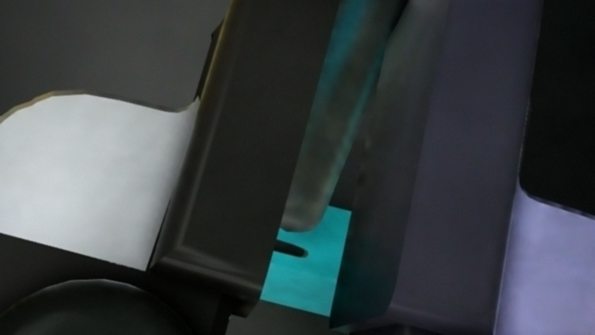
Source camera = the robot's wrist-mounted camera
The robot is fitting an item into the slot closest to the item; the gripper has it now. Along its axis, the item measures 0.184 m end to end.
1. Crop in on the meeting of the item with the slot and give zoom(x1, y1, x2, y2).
zoom(160, 80, 410, 330)
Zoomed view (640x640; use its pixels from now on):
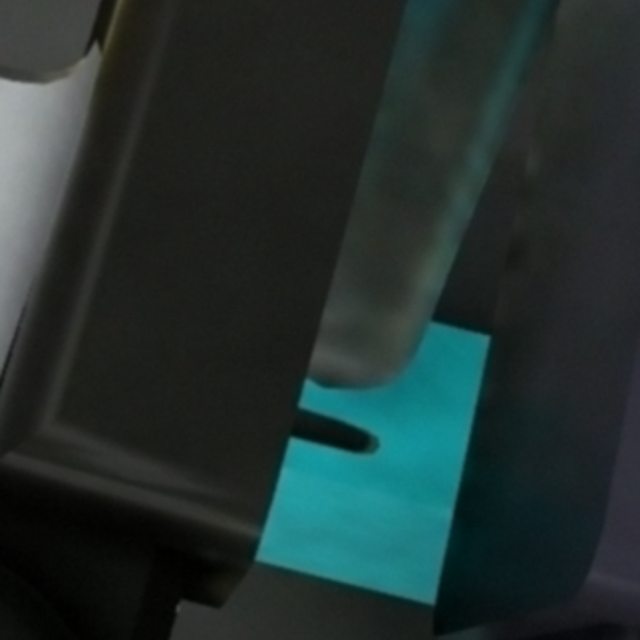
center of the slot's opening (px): (290, 421)
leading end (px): (307, 374)
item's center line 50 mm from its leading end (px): (391, 125)
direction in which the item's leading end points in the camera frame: [-0.12, 0.38, 0.92]
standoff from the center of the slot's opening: 18.3 mm
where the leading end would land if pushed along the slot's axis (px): (290, 443)
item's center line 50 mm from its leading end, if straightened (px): (384, 62)
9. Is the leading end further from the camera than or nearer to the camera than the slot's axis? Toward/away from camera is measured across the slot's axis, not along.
nearer
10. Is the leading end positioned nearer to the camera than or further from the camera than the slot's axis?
nearer
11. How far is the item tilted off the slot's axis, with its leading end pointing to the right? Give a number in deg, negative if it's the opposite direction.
-1
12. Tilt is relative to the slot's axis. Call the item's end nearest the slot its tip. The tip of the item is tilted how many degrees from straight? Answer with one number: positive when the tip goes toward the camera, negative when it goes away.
-5°
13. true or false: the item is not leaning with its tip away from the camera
false
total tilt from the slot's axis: 5°
